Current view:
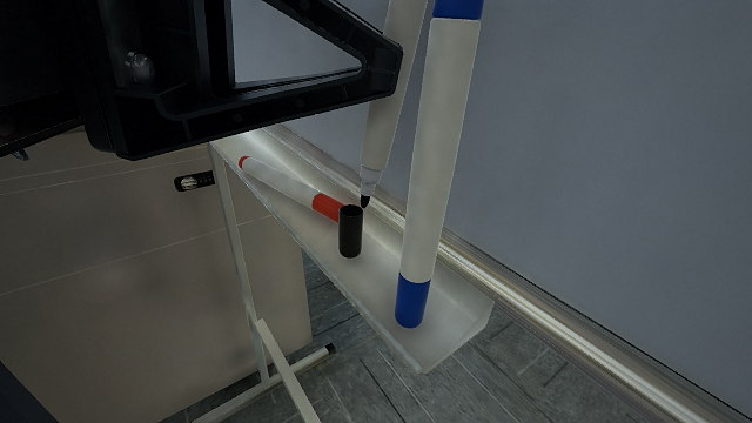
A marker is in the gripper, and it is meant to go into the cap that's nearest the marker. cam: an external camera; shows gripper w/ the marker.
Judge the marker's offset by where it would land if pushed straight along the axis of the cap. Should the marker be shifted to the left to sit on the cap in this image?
Yes
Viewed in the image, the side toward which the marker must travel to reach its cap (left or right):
Left
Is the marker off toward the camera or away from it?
toward
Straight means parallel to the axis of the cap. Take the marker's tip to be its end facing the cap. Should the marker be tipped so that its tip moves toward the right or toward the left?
Its tip should move toward the right.
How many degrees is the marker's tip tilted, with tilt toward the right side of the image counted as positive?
-9.7°
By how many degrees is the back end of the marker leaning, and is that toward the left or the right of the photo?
9.7°, toward the right.
